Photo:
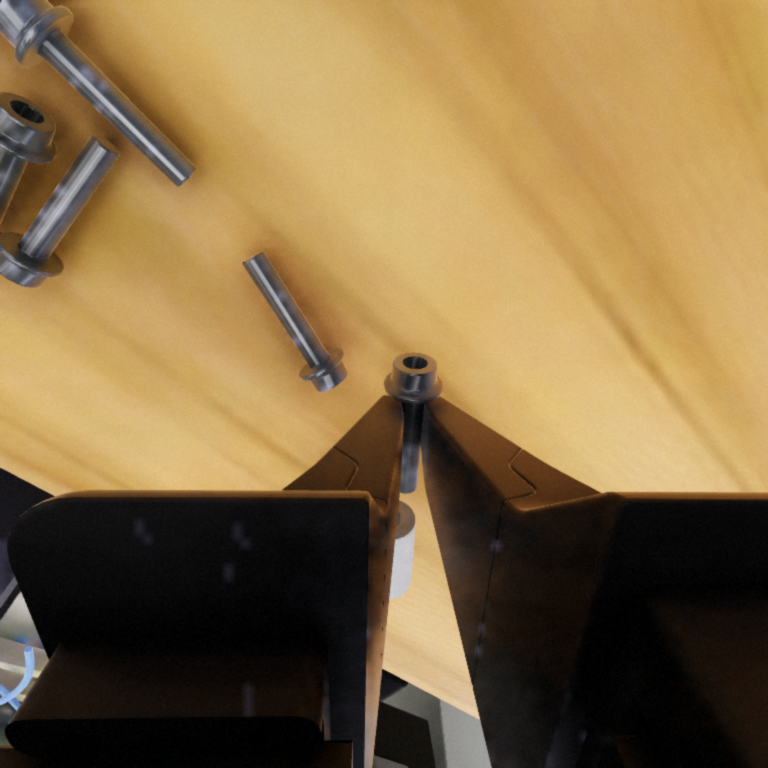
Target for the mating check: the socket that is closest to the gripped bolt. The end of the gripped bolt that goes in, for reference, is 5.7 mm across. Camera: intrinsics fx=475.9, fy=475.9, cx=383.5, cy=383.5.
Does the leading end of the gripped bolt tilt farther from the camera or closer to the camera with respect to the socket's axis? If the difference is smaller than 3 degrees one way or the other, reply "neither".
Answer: neither
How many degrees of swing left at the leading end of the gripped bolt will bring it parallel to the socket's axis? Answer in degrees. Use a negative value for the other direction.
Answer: -1
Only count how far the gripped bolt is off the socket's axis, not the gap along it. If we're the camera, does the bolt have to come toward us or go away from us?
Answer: toward us
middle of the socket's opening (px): [388, 518]
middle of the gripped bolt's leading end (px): [405, 486]
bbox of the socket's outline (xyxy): [375, 508, 401, 528]
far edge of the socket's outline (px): [389, 508]
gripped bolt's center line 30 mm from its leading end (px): [413, 387]
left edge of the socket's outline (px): [375, 517]
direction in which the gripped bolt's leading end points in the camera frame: [-0.03, 0.84, 0.54]
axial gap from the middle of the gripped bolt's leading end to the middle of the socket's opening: 10.1 mm
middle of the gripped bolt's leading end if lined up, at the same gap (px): [389, 490]
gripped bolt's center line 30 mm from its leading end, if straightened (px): [411, 387]
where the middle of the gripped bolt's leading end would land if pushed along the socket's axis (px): [403, 513]
